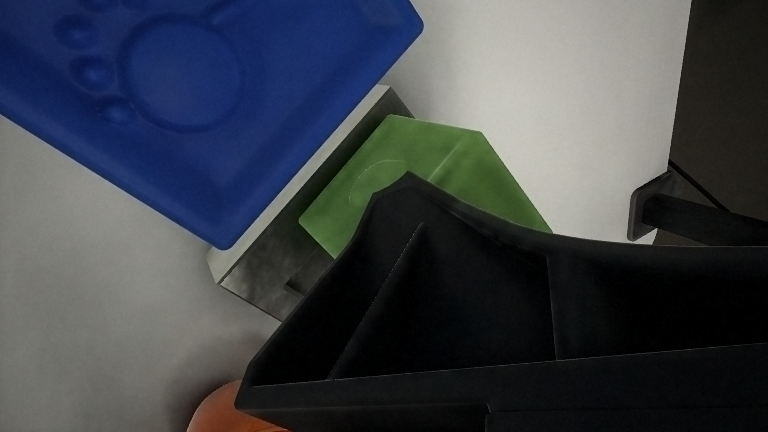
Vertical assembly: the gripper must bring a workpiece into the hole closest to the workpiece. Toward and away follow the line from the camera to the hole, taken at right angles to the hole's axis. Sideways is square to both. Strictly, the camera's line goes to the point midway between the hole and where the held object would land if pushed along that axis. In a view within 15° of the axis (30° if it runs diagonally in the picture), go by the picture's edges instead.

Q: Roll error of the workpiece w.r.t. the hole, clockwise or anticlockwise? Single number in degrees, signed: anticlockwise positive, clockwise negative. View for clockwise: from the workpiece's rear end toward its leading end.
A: 1
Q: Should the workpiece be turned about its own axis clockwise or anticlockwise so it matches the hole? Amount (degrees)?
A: Clockwise, 1°
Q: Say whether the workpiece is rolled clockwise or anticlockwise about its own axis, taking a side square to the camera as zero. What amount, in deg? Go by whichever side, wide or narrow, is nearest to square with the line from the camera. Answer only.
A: Clockwise, 12°
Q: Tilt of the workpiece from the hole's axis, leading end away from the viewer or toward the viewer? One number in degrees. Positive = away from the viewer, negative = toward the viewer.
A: 2
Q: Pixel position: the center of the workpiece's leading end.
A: (386, 206)
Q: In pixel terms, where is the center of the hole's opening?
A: (369, 267)
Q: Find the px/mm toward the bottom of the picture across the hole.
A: 2.3
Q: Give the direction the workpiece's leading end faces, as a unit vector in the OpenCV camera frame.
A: [-0.48, -0.30, 0.83]
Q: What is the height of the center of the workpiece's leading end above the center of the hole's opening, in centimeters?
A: 0.42 cm
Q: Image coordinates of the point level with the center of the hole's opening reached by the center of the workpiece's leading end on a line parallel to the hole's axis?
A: (381, 203)
